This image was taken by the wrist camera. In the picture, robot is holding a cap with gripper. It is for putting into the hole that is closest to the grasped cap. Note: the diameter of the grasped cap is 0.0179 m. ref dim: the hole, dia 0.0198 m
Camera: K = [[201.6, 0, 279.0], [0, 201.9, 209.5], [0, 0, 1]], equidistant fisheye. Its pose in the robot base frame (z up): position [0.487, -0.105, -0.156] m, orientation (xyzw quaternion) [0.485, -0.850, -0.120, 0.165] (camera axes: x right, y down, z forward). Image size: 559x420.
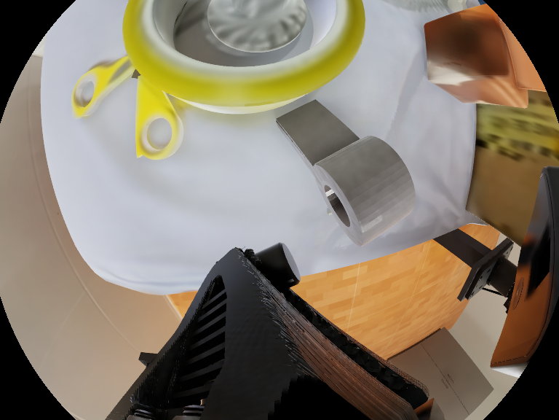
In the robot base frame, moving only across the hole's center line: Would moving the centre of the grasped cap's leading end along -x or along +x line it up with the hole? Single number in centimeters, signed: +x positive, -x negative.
0.61
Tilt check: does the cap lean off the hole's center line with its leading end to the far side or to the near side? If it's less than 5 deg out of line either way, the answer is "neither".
neither
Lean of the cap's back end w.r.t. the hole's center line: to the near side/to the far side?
Far side
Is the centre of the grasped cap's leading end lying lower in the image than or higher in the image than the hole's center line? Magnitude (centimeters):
Lower, 1.01 cm
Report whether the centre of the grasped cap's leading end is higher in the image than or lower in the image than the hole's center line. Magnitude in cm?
Lower, 1.01 cm
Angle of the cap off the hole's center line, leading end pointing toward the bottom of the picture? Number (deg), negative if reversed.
4
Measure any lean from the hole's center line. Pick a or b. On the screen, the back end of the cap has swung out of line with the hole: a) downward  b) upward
b
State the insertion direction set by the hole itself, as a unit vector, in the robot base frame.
[0.00, -1.00, 0.00]
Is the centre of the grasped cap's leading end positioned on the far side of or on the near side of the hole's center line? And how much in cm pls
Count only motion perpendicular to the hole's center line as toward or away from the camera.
Near side, 0.39 cm
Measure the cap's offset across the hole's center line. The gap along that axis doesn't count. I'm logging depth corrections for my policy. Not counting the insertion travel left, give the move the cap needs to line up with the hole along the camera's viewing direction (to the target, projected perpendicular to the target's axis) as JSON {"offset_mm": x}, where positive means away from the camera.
{"offset_mm": 3.9}
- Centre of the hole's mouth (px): (336, 206)
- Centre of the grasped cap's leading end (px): (291, 261)
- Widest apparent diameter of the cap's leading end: 46 px
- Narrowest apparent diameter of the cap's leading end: 7 px
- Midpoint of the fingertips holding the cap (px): (246, 271)
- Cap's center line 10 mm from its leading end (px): (268, 271)
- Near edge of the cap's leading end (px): (288, 265)
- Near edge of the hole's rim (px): (340, 201)
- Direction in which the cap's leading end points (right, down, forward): [0.89, -0.44, -0.10]
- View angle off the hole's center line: 78 deg
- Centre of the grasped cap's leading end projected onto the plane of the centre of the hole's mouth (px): (351, 226)
